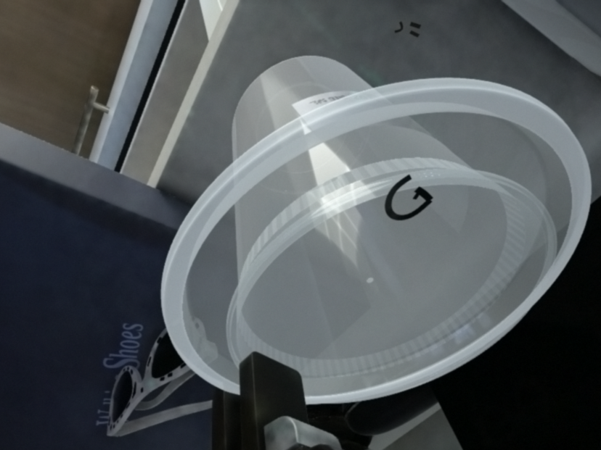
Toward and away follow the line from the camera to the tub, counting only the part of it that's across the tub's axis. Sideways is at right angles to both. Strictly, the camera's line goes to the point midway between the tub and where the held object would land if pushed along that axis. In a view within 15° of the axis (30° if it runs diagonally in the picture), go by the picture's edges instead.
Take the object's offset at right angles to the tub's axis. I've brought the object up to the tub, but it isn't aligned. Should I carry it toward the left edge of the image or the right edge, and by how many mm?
The right edge, 0.7 mm

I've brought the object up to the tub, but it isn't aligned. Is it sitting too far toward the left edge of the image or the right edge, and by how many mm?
The left edge, 0.7 mm

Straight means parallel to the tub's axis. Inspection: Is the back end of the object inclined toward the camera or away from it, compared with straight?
The back end is inclined 2° away from the camera.

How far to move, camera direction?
33.5 mm away from the camera.
